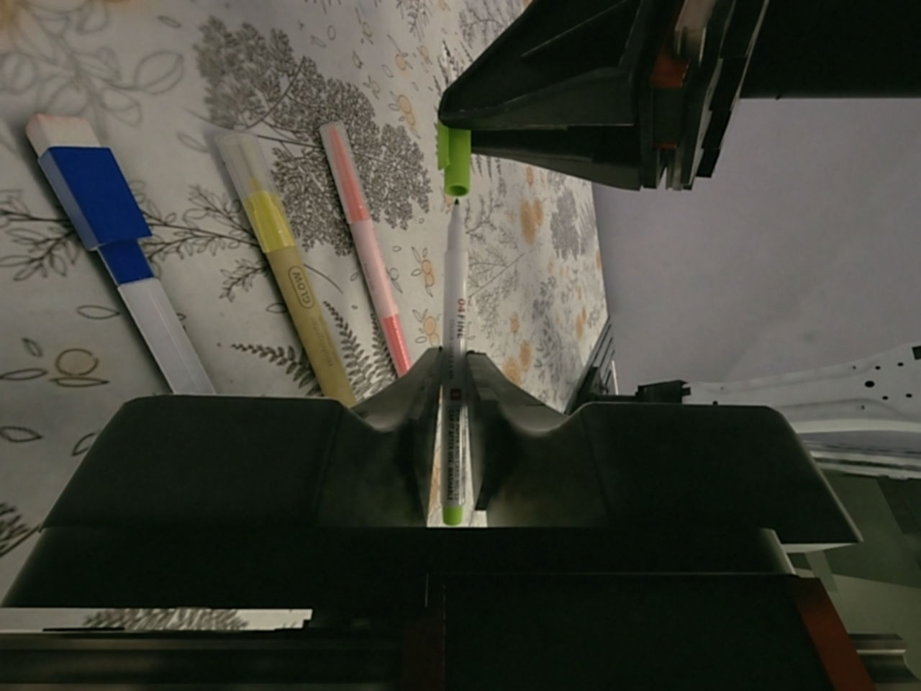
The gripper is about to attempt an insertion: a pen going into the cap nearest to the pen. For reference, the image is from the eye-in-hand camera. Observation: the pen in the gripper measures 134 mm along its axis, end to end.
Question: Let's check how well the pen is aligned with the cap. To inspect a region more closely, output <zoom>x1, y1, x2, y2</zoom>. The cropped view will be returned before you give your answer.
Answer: <zoom>380, 170, 510, 300</zoom>
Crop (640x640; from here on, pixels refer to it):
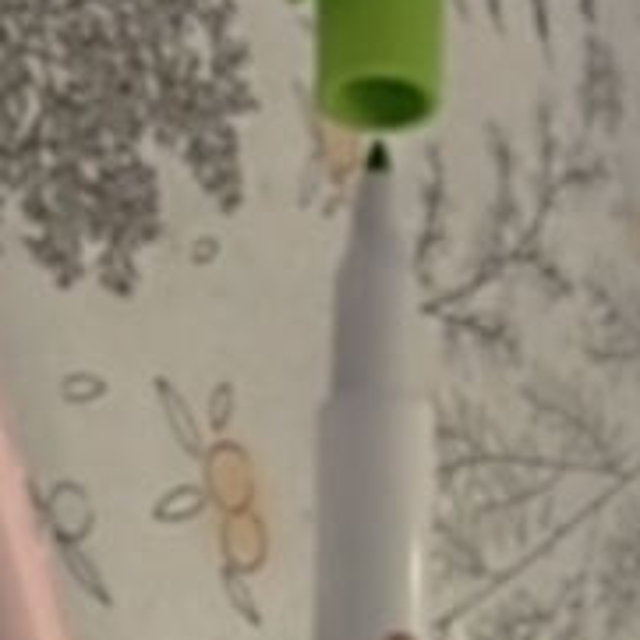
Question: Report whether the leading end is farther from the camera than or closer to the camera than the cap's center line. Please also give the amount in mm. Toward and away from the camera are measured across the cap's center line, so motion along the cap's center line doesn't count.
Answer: 1.8 mm closer
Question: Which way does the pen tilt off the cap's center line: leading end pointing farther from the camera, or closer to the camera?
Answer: closer
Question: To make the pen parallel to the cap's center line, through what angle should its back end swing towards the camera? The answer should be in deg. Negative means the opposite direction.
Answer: +3
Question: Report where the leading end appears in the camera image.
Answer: (378, 138)
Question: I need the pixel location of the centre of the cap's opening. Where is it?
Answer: (378, 101)
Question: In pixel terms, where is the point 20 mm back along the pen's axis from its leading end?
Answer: (374, 368)
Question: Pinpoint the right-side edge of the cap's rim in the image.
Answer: (427, 102)
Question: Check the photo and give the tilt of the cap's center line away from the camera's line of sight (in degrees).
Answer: 61
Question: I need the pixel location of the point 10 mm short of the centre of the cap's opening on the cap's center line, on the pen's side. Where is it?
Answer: (377, 212)
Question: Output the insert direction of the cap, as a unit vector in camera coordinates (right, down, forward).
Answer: [0.01, -1.00, 0.10]
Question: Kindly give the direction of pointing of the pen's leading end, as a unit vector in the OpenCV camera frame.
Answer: [0.01, -1.00, 0.05]
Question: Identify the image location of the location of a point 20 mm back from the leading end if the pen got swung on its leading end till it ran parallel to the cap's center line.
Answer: (376, 364)
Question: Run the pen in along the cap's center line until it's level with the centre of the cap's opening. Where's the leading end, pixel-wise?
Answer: (378, 90)
